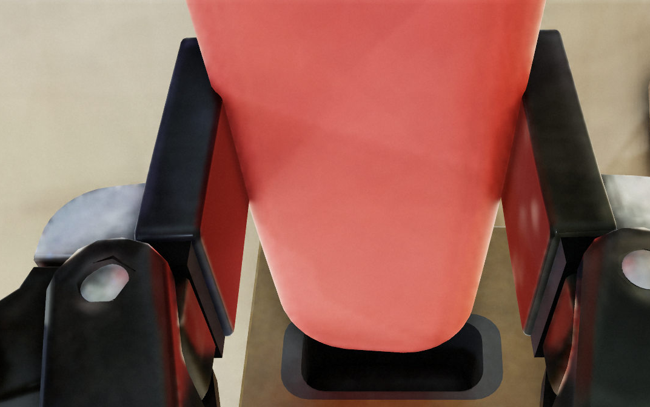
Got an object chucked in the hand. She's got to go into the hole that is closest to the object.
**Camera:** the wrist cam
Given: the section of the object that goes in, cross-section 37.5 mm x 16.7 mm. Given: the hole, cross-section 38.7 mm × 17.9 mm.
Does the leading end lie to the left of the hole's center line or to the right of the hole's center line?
left

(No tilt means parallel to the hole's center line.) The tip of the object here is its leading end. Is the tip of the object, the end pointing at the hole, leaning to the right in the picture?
Yes

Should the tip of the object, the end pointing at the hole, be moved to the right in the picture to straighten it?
No

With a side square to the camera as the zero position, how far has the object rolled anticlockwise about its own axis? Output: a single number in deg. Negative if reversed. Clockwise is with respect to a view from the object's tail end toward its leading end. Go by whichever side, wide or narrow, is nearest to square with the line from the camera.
-7

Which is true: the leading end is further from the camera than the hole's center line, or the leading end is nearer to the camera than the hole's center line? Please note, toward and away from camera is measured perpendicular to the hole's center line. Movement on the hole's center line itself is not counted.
further

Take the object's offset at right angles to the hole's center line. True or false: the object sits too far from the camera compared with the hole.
True

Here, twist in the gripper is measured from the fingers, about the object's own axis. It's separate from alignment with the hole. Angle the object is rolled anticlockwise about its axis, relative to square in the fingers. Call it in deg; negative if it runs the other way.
-5

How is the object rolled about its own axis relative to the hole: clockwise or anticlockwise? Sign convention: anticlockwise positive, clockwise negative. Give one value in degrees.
-6

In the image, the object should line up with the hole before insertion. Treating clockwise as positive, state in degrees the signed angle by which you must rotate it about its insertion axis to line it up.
-6°

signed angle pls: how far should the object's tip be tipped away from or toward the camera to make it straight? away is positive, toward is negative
-6°

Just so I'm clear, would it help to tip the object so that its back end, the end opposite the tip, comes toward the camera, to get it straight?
No
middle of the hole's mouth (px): [393, 354]
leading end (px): [378, 323]
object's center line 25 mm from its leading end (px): [375, 252]
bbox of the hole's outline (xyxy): [301, 320, 483, 391]
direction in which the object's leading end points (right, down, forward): [0.04, 0.61, 0.79]
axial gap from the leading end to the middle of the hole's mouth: 6.7 mm
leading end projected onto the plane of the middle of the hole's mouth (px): [377, 342]
